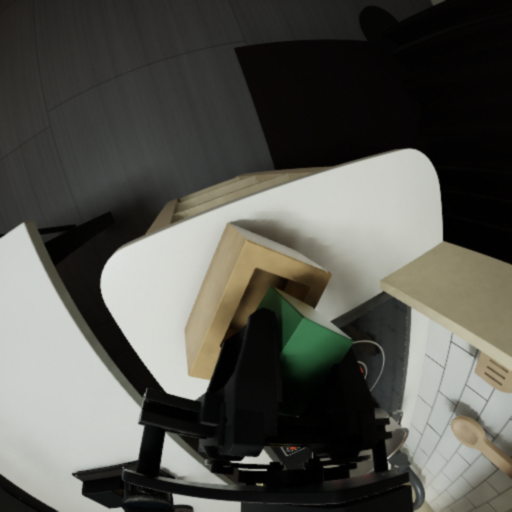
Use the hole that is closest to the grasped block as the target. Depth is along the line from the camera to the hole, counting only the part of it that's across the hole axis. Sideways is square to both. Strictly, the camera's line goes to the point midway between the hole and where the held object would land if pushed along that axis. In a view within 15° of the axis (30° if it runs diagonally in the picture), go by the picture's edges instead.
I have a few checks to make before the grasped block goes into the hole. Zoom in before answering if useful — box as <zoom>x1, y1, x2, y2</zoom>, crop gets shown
<zoom>170, 230, 380, 440</zoom>
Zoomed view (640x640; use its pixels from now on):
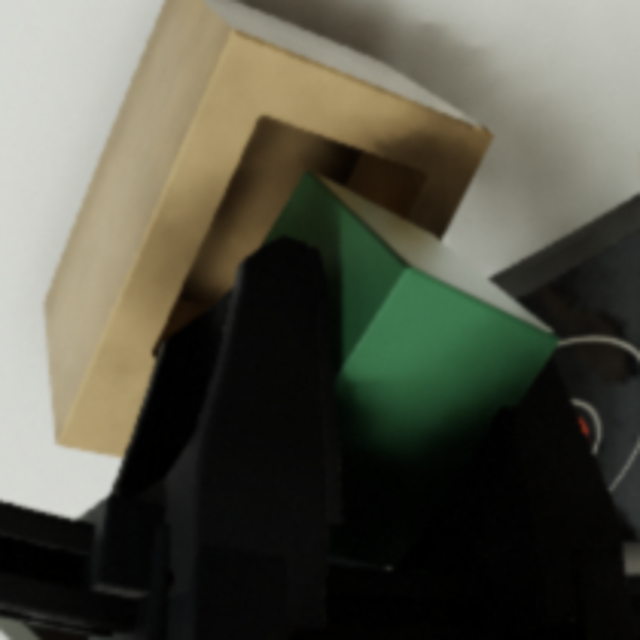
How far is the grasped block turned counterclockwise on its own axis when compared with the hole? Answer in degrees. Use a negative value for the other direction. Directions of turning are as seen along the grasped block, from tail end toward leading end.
-8.0
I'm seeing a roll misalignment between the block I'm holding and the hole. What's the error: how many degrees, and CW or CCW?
8.0° CW
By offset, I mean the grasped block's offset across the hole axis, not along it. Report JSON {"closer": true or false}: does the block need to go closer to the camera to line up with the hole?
{"closer": true}
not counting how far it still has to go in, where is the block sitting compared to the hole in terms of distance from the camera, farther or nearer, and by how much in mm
farther, 4.8 mm
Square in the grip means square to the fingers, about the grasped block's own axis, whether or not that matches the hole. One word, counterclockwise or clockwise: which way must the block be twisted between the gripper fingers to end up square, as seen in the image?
counterclockwise
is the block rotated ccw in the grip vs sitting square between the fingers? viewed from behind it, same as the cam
no
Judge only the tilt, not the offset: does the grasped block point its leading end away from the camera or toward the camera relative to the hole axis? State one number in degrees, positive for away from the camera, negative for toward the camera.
6.8
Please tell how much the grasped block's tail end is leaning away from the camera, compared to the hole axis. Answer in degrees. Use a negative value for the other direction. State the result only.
-6.8
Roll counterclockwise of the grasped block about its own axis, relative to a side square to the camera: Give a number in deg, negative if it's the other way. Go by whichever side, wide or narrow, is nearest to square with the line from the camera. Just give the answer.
27.8
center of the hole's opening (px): (290, 267)
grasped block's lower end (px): (309, 305)
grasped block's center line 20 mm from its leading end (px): (352, 367)
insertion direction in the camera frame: [-0.28, -0.28, 0.92]
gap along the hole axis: 4.8 mm
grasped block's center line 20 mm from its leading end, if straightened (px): (357, 380)
